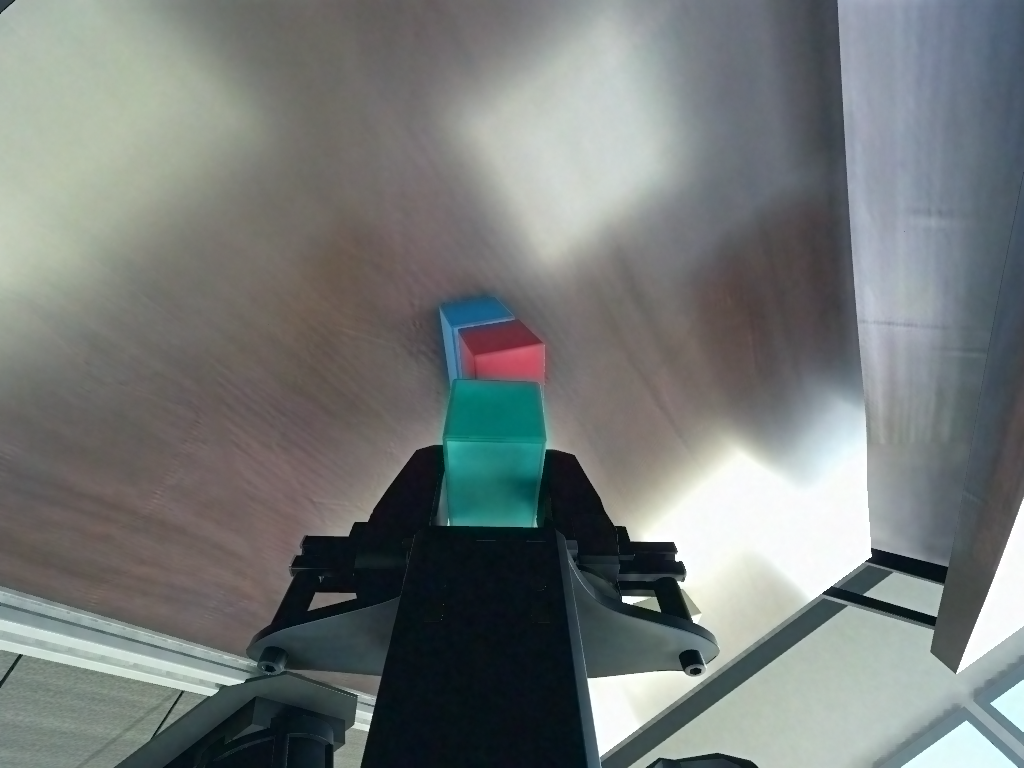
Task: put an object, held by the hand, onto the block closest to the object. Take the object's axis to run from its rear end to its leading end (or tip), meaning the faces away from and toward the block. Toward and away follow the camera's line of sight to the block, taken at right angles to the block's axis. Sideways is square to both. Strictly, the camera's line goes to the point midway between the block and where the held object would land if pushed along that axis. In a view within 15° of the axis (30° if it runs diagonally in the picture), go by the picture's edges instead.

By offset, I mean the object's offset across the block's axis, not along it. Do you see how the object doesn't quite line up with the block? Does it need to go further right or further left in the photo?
It needs to go further right.
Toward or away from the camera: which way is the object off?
Toward the camera
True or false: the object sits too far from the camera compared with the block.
False
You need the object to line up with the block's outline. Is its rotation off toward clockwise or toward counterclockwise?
It's off toward clockwise.
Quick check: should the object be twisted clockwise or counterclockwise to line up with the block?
counterclockwise
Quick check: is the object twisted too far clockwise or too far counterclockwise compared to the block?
clockwise
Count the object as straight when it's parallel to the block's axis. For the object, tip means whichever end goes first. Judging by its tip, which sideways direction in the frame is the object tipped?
Right
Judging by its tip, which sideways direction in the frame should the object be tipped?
Left
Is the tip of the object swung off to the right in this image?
Yes.
